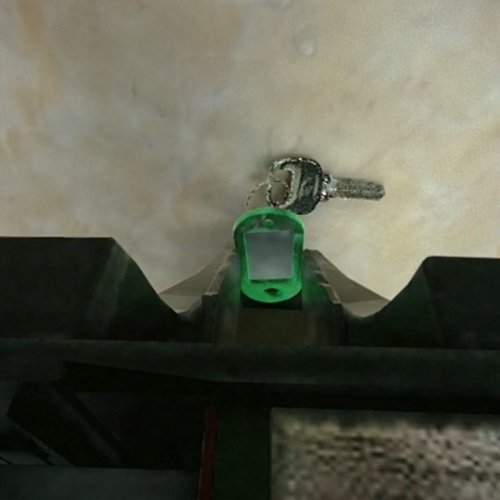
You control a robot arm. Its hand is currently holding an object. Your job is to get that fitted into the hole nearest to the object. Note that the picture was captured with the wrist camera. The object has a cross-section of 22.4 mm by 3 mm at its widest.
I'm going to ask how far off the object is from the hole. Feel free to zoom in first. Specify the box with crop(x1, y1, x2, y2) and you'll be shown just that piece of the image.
crop(190, 190, 340, 340)
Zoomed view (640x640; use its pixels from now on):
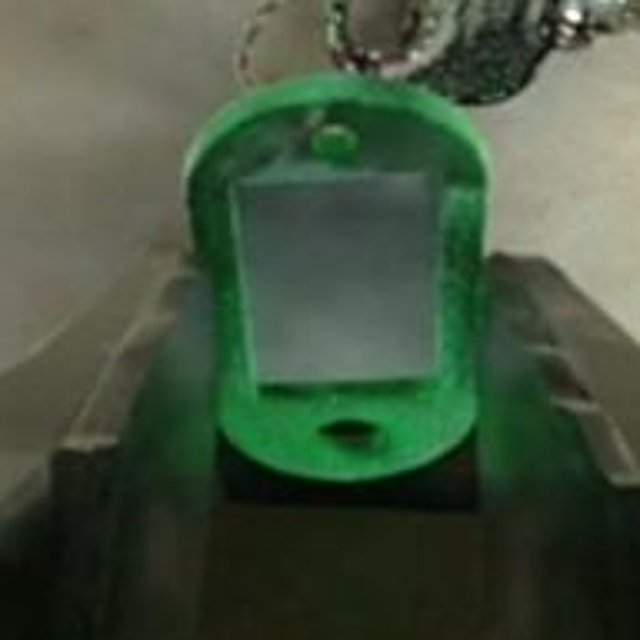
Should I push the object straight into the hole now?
Not yet. Tilt the object's back end 5 degrees towards the camera, pivoting on its leading end. Roll it 6 degrees clockwise, as seen from its back end. Then guide it straight in.
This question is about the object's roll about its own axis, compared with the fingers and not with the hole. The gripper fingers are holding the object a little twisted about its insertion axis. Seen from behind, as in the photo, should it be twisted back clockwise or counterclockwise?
Clockwise
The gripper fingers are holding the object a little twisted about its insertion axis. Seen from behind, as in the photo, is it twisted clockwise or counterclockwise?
Counterclockwise
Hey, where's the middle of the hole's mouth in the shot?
x=347, y=486
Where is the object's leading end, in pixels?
x=350, y=468
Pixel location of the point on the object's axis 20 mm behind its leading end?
x=343, y=334
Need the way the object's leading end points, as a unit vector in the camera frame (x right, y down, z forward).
[0.06, 0.62, 0.78]
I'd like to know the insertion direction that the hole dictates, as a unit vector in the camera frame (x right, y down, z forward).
[0.08, 0.55, 0.83]
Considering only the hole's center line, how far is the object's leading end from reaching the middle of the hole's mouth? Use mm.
2.8 mm
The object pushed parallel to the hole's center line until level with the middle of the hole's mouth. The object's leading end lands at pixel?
x=351, y=483
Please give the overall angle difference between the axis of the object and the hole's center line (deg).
5
